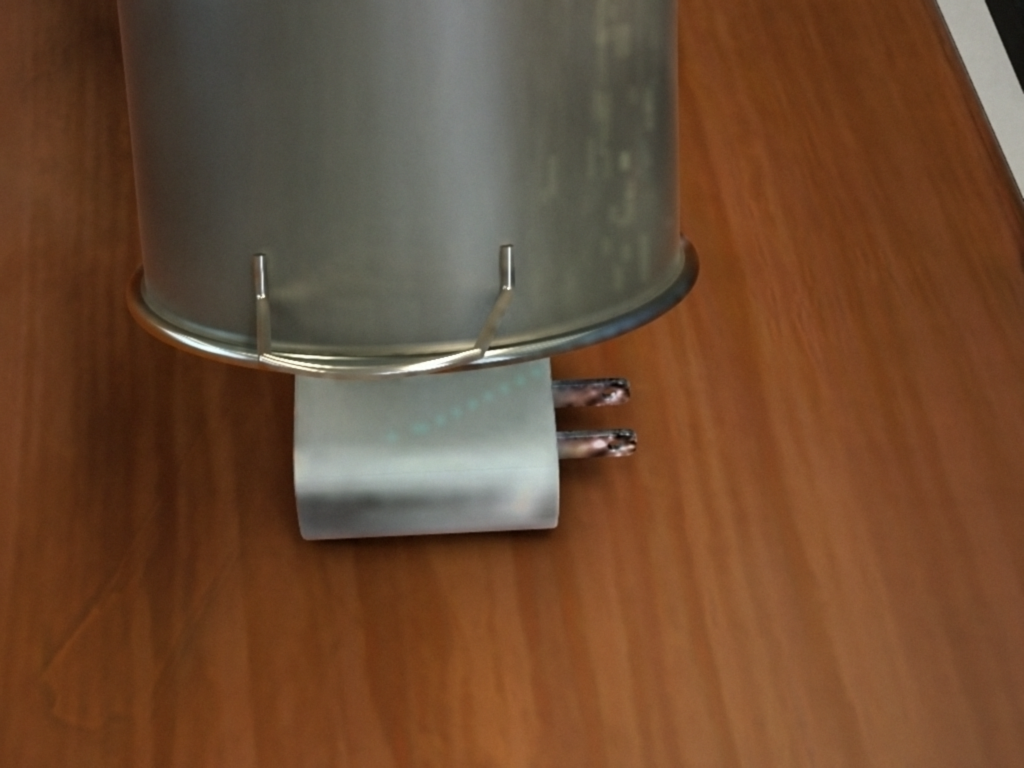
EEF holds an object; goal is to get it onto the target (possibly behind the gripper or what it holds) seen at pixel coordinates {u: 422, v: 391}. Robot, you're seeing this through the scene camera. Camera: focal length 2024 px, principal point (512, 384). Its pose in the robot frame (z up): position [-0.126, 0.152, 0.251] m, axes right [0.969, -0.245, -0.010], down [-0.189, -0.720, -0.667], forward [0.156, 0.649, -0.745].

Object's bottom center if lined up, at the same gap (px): (414, 258)
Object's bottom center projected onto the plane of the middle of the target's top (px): (423, 410)
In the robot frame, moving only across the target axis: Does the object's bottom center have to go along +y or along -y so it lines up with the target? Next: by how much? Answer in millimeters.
5 mm +y
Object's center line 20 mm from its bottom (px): (408, 162)
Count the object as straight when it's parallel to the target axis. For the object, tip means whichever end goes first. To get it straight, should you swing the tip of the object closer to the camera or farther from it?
farther
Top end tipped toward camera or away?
away
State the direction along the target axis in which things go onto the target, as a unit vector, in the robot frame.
[0.00, 0.00, -1.00]
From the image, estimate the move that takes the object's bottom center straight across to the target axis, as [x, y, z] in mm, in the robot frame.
[0.8, 4.6, 0.0]
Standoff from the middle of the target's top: 34 mm
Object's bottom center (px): (415, 277)
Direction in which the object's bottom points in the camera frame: [0.04, 0.94, 0.35]
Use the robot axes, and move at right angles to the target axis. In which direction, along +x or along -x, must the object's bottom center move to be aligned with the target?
+x
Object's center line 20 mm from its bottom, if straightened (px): (409, 190)
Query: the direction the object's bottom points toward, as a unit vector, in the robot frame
[-0.09, -0.46, -0.89]
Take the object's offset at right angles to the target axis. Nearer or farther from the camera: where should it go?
farther
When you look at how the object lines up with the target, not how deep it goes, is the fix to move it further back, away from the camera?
Yes
